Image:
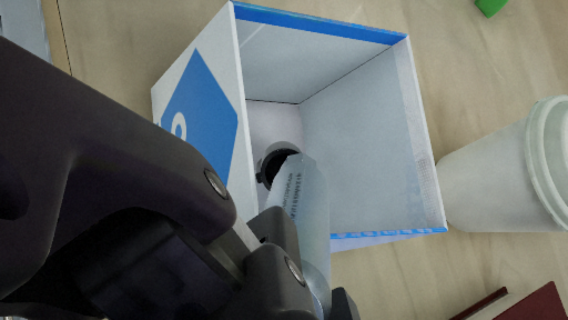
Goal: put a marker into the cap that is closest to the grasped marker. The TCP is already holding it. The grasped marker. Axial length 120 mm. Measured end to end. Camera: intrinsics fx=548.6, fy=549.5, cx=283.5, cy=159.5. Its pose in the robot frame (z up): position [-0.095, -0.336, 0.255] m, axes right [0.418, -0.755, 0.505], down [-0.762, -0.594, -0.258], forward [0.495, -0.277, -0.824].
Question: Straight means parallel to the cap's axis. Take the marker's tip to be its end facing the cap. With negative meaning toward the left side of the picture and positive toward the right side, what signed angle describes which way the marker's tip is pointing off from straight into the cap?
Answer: +5.9°
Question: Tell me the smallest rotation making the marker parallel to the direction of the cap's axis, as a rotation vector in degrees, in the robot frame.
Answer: [2, 7, 0]
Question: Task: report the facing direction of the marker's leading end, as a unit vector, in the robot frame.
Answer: [0.69, -0.18, -0.70]
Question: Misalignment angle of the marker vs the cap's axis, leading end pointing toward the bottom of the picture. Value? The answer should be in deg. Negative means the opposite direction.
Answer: -4.5
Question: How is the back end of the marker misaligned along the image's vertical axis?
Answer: Tilted down
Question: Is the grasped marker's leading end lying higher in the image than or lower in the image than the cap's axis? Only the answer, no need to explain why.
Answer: higher
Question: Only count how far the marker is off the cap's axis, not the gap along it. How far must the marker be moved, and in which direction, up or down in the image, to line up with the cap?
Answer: 4.1 mm down
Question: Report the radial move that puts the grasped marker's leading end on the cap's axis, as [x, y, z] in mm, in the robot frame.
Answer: [-5.2, 1.7, -4.2]
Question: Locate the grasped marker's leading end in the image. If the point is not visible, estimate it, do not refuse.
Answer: (299, 171)
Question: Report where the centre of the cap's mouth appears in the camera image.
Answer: (284, 172)
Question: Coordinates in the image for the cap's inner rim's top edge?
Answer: (284, 153)
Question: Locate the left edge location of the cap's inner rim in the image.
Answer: (264, 172)
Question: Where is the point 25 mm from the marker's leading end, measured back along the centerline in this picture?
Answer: (296, 188)
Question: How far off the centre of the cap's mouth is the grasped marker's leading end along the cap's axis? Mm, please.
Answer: Unclear when looking along the axis: roughly 3 to 29 mm. A look from the side would settle it.
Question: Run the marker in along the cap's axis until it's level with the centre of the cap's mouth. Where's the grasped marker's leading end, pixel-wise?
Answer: (297, 163)
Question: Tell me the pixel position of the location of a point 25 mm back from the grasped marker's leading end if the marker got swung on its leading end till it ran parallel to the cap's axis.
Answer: (303, 183)
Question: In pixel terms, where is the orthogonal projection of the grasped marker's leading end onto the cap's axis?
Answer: (286, 181)
